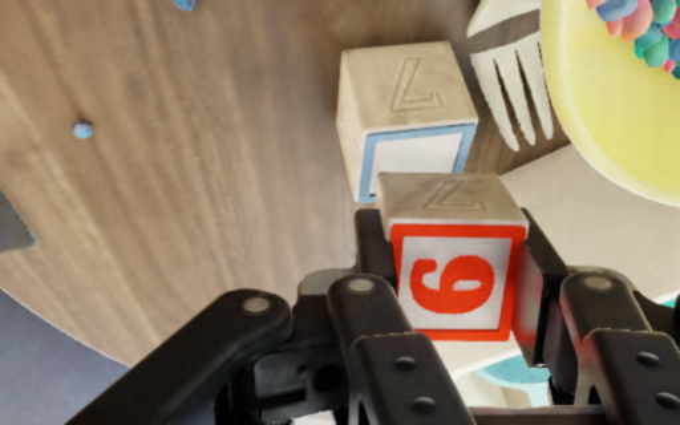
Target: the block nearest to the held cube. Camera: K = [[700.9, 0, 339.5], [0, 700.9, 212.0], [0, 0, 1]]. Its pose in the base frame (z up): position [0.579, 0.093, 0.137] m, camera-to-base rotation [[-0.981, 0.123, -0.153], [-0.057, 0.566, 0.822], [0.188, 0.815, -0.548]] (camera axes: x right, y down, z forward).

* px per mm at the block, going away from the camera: 2.2
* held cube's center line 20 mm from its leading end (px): [445, 263]
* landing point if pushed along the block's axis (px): [416, 177]

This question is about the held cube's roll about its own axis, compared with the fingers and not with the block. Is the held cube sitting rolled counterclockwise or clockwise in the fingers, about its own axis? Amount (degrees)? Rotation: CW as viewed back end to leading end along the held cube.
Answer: 2° clockwise

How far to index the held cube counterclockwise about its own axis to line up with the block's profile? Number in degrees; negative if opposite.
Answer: 2

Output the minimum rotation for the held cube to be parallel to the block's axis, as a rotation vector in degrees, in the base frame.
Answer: [-32, -10, 0]

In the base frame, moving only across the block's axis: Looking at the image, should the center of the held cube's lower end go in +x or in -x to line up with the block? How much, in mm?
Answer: 1.3 mm +x

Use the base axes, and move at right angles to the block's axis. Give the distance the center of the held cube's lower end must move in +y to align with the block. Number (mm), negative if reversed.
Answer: -4.9
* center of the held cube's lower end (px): [432, 227]
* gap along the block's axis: 16.1 mm

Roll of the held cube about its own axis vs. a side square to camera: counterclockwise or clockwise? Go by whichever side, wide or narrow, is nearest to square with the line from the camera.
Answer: clockwise

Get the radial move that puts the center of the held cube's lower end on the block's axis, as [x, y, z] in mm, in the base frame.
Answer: [1.3, -4.9, 0.0]

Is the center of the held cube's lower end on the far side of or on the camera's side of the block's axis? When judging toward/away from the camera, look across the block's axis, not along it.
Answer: far side

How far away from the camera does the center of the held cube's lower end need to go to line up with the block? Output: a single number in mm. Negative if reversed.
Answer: -5.1
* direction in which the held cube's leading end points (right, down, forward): [-0.03, -0.40, 0.92]

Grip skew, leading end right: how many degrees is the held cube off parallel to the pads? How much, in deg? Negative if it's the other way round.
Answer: 0

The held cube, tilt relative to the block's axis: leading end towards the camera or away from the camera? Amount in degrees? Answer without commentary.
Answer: 34° away
